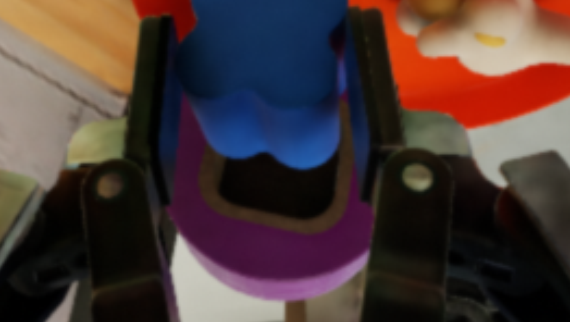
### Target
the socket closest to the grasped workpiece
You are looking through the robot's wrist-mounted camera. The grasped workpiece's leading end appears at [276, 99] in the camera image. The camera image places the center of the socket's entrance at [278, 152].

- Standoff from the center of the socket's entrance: 33 mm
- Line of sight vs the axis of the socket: 18.5°
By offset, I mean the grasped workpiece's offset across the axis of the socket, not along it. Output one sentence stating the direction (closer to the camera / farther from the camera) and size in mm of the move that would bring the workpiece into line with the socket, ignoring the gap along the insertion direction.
Move it 4 mm closer to the camera.
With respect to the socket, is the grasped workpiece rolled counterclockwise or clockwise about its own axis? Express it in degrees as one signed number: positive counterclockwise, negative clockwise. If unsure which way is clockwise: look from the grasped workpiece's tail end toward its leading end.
1.3
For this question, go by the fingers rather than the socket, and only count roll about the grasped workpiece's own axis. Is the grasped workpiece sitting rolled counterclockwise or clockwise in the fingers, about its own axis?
Clockwise
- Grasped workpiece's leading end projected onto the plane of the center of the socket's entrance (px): [276, 141]
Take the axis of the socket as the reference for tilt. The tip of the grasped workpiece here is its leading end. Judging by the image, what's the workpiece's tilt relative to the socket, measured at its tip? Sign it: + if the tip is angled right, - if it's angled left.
4.5°
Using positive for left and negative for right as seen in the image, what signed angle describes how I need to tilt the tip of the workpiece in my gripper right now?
4.5°
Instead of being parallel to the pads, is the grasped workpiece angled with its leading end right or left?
Right
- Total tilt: 4.5°
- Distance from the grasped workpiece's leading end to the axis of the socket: 4 mm
